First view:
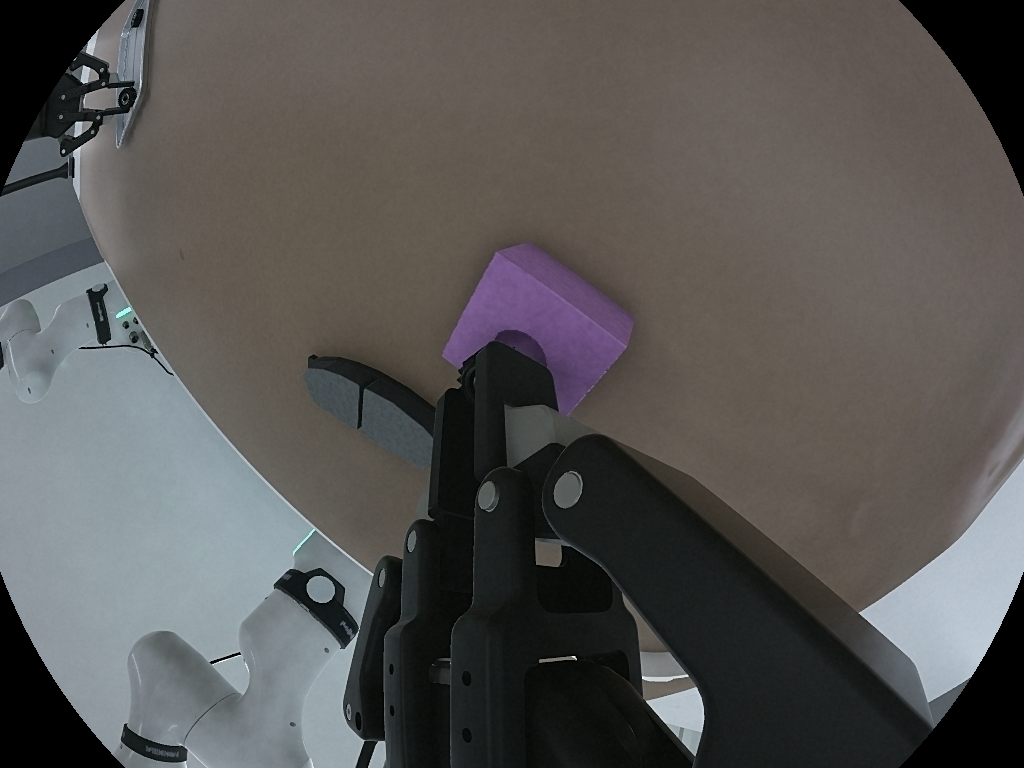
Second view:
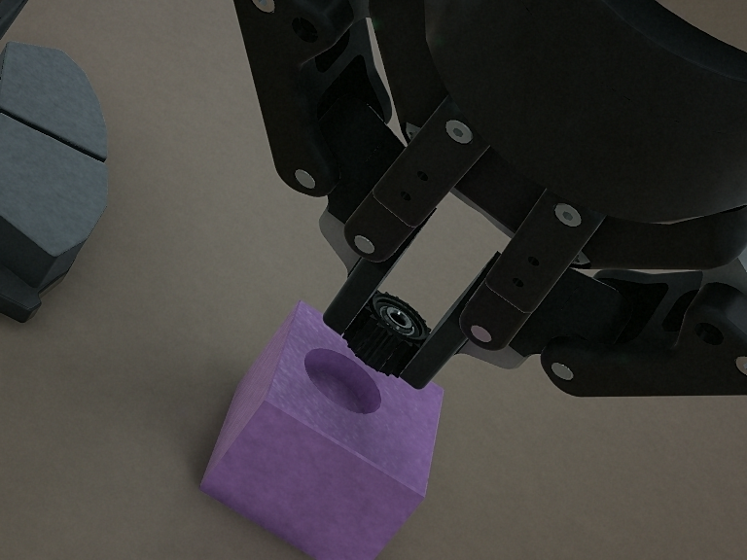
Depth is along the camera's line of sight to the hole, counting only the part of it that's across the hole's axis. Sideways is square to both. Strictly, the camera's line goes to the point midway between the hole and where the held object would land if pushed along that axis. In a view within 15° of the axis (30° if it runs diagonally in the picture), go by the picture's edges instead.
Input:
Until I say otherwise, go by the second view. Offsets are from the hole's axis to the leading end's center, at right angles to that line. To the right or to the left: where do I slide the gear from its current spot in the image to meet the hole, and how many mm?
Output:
To the left, 1.6 mm
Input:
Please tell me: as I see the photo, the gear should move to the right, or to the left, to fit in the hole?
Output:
To the left
